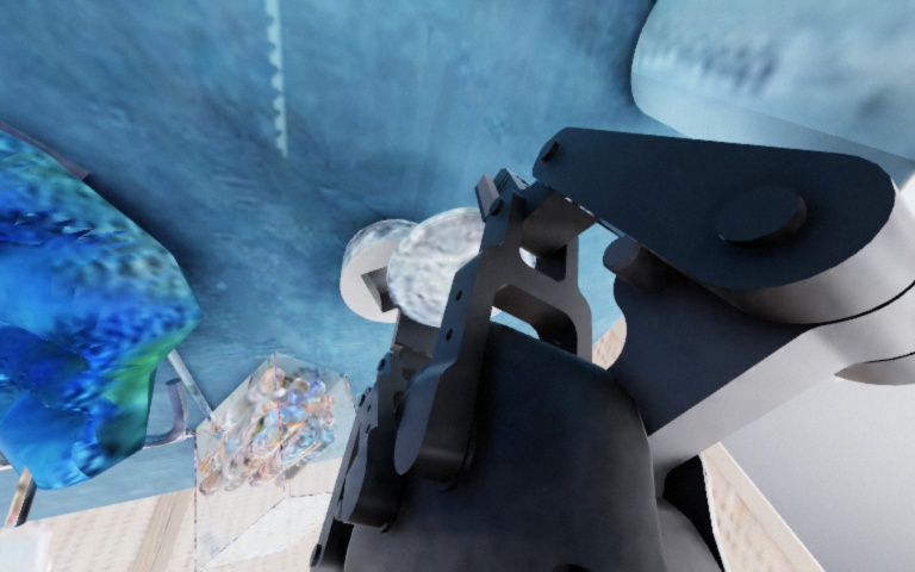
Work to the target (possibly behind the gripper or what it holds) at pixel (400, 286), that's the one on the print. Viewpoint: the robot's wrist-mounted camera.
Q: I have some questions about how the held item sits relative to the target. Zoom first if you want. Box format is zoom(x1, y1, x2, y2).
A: zoom(260, 0, 620, 360)
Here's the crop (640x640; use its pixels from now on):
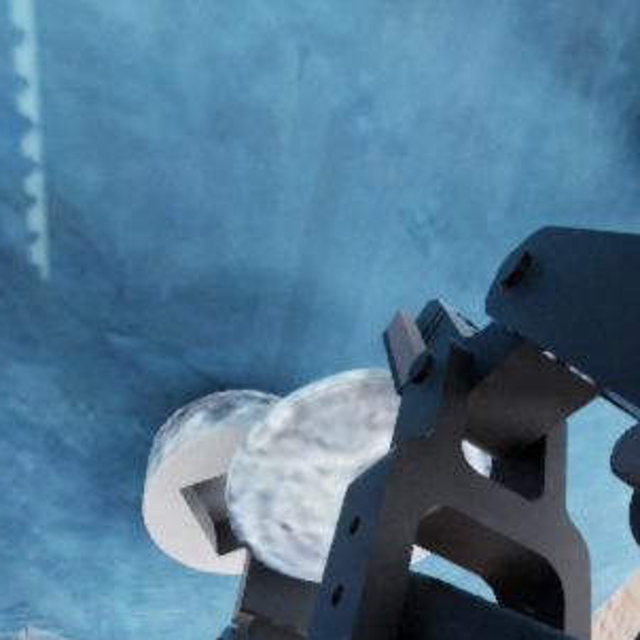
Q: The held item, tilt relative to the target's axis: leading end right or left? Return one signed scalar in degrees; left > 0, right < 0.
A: -4
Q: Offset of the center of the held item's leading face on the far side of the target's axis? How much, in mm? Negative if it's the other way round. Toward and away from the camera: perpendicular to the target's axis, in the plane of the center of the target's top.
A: -19.6
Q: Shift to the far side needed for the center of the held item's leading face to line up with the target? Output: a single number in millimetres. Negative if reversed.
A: 19.6
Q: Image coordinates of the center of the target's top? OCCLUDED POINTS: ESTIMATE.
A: (250, 508)
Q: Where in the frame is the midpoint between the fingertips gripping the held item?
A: (349, 452)
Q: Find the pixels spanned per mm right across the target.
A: 3.3
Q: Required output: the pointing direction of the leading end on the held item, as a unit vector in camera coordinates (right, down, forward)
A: [-0.22, -0.68, 0.70]
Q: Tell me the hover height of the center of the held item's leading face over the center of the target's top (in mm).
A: 25.9 mm
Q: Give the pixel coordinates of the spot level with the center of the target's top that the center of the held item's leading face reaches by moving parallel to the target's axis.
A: (332, 427)
